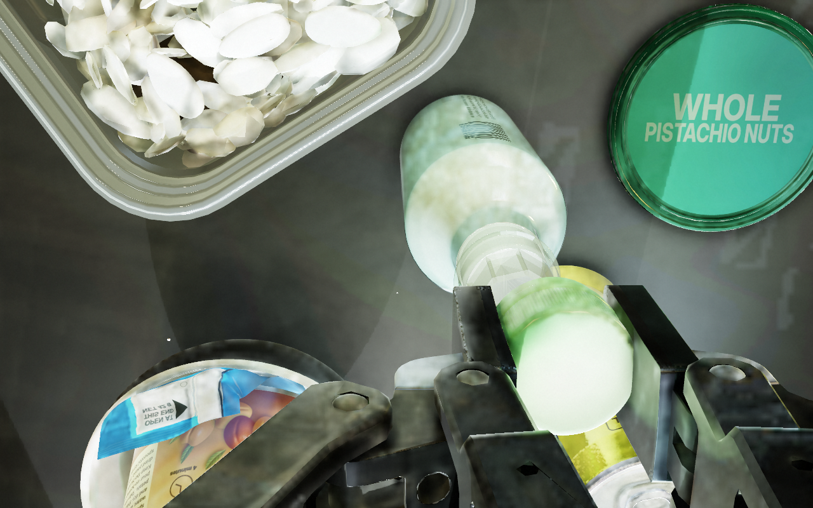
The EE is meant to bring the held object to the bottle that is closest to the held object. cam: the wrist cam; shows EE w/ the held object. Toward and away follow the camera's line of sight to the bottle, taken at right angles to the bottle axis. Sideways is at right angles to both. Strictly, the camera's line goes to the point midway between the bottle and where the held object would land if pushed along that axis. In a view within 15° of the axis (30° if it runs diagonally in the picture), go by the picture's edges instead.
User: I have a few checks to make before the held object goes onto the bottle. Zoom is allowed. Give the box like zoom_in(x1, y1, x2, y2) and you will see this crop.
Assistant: zoom_in(380, 200, 660, 480)
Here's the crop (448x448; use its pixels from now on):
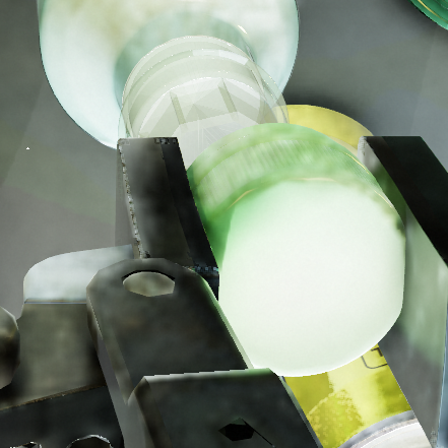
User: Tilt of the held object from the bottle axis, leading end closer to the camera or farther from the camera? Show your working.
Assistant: If it were straight, the held object would be seen about 27° from end-on
It's seen about 24° from end-on
Its rear end leans 27 - 24 = 3° closer to the camera, so its leading end points farther from the camera
=> farther
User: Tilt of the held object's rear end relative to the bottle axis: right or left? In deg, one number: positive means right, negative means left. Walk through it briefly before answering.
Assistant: Leading end at (271, 219)
10 mm back along its center line: (288, 250)
If it were straight, that would be at (286, 256)
The difference has a component of 3.4 px right
At about 8.73 px/mm, that's 3.4 / 8.73 = 0.4 mm
Its rear end leans asin(0.4 / 10) = 2° that way, so its leading end points left
=> 2
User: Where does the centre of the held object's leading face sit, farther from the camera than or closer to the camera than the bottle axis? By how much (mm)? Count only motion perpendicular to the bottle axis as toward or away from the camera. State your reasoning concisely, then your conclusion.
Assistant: Leading end at (271, 219), bottle at (221, 181)
Gap along the axis ≈ 21.9 mm
Pushed straight on, it lands at (242, 152)
Its miss has a component of 19.9 px closer to the camera
Scale that way ≈ 6.62 px/mm
Offset = 19.9 / 6.62 = 3.0 mm
=> 3.0 mm closer
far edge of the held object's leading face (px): (304, 306)
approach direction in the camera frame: [-0.02, -0.33, 0.94]
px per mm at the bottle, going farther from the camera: 6.6
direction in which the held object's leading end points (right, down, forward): [-0.03, -0.27, 0.96]
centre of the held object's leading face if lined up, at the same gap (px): (247, 251)
